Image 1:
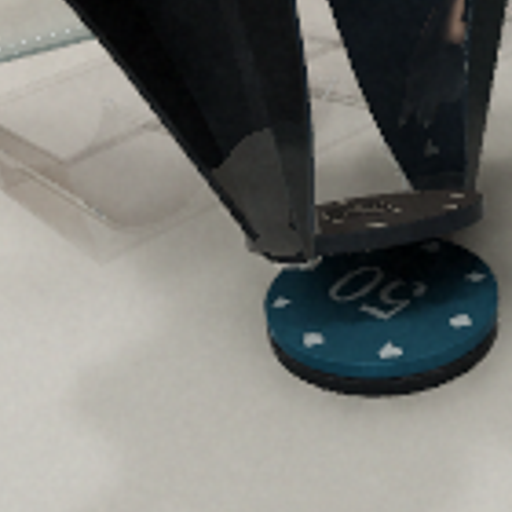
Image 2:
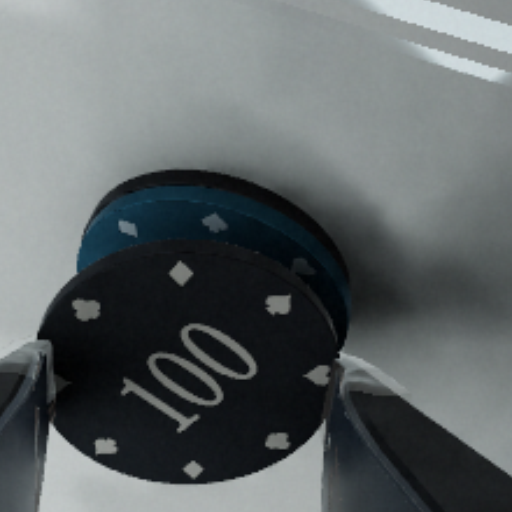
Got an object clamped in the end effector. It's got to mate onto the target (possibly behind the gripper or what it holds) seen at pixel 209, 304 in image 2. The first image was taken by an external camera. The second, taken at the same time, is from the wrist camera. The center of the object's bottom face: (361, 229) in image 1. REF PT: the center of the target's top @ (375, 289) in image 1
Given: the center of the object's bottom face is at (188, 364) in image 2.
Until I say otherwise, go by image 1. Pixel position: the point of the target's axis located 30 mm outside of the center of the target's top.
(353, 127)
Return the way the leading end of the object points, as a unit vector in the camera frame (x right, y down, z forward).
[0.18, 0.98, 0.11]
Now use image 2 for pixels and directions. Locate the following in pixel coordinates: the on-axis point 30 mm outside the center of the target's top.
(140, 497)
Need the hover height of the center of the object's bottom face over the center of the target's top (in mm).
11.4 mm
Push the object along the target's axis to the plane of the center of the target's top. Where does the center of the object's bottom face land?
(211, 297)
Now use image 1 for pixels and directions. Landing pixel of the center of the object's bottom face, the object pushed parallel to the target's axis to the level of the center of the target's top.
(369, 286)
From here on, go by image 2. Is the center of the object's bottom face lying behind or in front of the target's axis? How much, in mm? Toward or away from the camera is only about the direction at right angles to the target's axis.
in front, 1.6 mm
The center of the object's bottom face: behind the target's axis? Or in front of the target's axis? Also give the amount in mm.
in front, 1.6 mm
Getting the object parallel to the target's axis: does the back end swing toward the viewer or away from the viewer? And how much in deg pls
away, 17°
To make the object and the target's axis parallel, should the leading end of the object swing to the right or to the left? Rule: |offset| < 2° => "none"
right
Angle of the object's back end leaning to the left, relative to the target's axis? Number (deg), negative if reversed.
-11
